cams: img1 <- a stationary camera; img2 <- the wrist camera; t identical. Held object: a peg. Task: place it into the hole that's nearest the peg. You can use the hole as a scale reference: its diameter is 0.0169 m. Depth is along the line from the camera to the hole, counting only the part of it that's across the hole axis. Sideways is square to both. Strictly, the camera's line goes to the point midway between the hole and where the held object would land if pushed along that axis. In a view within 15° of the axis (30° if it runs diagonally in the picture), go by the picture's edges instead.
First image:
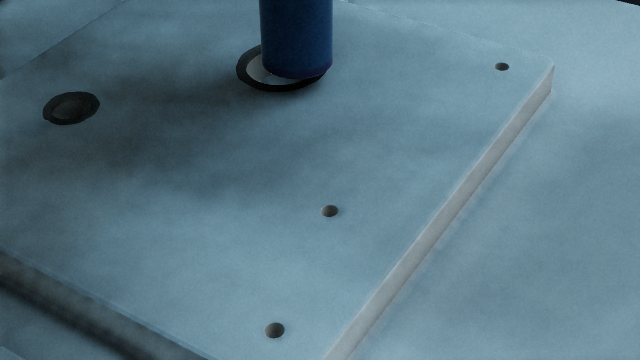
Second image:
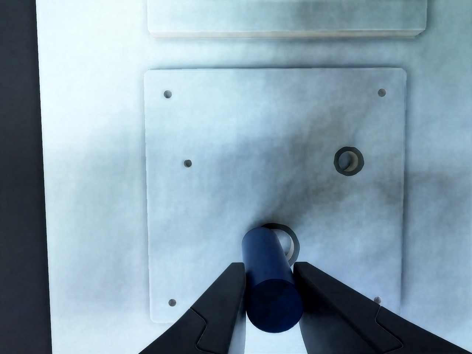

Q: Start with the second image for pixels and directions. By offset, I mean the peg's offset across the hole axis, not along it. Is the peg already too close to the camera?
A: Yes
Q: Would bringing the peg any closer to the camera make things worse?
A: Yes
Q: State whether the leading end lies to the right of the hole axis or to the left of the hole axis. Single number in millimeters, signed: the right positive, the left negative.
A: -5.2
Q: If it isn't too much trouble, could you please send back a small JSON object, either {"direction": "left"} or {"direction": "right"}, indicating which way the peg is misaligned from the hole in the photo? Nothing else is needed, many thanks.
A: {"direction": "left"}
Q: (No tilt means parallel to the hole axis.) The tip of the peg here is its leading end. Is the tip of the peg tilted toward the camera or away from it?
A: toward
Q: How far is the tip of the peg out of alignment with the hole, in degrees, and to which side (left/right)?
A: 2 degrees, right
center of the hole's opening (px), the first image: (282,64)
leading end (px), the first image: (297,62)
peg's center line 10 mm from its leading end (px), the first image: (296,22)
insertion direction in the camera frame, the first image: [0.05, 0.76, 0.65]
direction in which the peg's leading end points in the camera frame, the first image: [0.01, 0.80, 0.60]
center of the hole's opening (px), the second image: (274,248)
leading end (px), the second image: (260,245)
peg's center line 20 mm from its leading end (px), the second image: (265,264)
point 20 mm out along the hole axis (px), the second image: (281,263)
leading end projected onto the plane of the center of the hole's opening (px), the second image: (259,242)
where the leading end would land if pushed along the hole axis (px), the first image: (298,77)
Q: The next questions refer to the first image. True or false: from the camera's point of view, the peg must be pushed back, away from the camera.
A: True
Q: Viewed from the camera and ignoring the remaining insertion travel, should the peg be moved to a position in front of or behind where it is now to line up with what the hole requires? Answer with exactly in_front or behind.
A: behind
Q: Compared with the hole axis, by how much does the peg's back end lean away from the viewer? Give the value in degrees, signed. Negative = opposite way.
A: 3
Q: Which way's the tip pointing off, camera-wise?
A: Toward the camera.
